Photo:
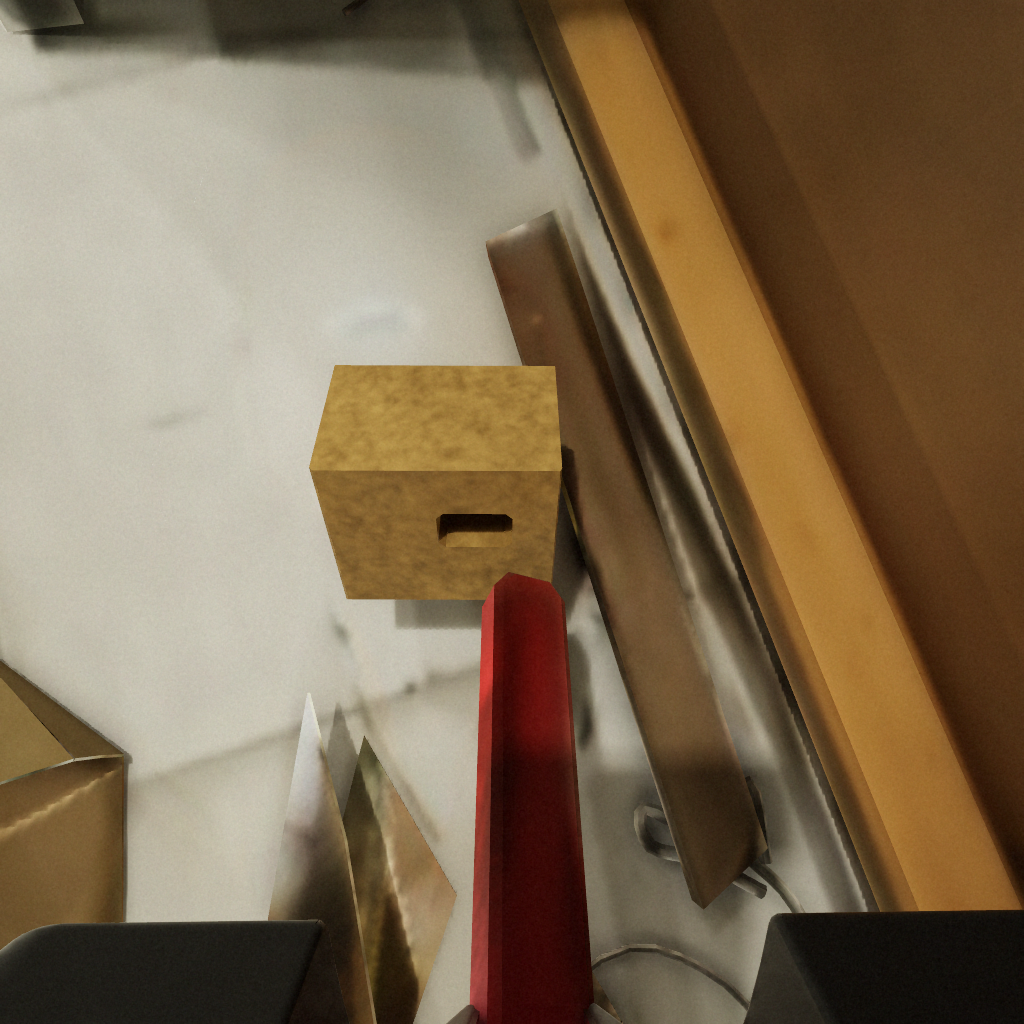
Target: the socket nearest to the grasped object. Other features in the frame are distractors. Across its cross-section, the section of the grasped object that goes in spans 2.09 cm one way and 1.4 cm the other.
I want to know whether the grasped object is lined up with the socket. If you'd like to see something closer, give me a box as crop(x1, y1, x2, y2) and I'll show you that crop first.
crop(270, 400, 750, 880)
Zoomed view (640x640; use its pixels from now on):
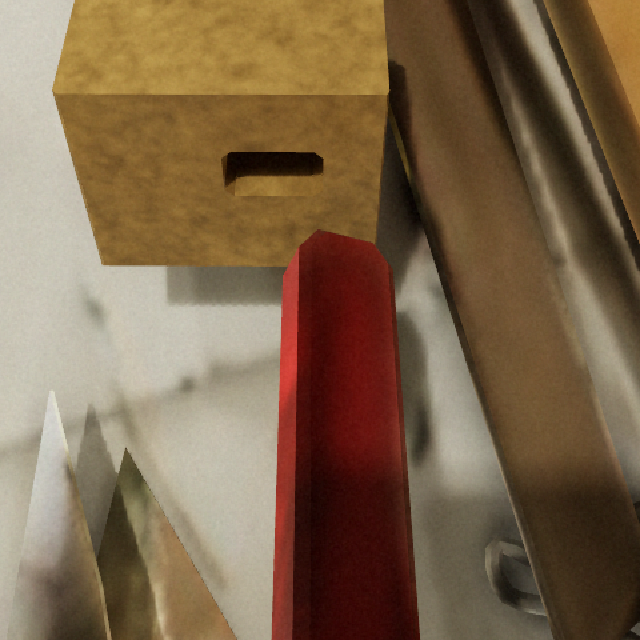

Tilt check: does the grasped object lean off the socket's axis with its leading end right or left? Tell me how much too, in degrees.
right, 1°

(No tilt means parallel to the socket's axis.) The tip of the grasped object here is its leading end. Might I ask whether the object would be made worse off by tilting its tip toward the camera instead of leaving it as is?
No

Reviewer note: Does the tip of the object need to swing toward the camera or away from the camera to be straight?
The tip needs to swing 5° toward the camera.

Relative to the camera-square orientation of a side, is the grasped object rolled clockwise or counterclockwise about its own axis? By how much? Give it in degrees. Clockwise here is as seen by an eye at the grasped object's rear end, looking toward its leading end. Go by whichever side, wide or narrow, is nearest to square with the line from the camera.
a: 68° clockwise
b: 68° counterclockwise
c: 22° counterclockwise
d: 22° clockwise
d

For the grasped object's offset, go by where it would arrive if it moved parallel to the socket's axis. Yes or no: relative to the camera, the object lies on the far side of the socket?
Yes

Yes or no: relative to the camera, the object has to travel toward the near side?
Yes

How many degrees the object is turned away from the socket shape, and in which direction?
20° clockwise

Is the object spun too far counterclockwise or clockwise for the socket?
Clockwise

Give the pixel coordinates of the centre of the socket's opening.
(273, 174)

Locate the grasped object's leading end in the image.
(337, 250)

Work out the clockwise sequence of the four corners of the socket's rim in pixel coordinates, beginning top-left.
(220, 151), (323, 152), (322, 195), (225, 195)

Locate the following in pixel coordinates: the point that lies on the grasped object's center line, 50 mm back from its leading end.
(339, 469)

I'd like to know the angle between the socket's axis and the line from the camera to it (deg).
50°

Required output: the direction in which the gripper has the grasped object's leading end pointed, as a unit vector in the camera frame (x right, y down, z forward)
[0.00, -0.69, 0.72]

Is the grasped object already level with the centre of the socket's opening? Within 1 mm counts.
no

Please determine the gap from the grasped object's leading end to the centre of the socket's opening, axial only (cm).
1.61 cm

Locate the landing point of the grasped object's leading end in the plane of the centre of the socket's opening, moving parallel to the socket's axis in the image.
(336, 191)

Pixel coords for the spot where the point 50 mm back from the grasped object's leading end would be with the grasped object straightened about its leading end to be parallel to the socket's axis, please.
(341, 481)

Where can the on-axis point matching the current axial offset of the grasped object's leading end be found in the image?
(270, 234)
